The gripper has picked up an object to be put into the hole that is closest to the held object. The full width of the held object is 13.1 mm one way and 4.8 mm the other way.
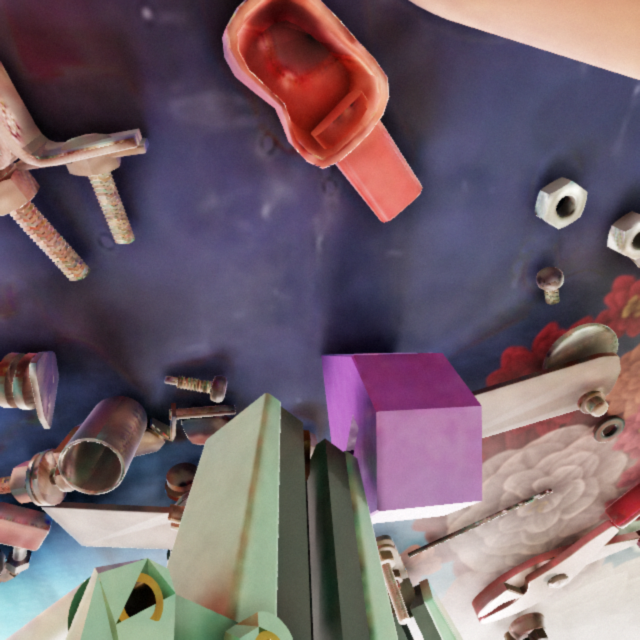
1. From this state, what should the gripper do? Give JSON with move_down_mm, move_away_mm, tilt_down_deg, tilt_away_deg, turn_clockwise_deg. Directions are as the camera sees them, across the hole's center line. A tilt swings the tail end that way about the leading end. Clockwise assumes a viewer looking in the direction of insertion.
{"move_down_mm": -3.1, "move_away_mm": 8.4, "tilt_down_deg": 0, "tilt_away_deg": -6, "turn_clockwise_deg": 4}

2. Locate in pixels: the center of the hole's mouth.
[351, 440]

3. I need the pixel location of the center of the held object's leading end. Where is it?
[309, 455]

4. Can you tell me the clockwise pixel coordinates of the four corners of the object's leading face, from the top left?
[308, 428], [310, 441], [309, 482], [307, 469]

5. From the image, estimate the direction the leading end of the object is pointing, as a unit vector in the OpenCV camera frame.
[0.99, -0.03, 0.13]

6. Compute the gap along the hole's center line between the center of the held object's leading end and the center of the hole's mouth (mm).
13.8

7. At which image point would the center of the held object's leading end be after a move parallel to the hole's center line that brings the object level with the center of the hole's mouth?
[362, 452]

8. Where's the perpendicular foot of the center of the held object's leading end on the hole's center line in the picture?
[302, 443]
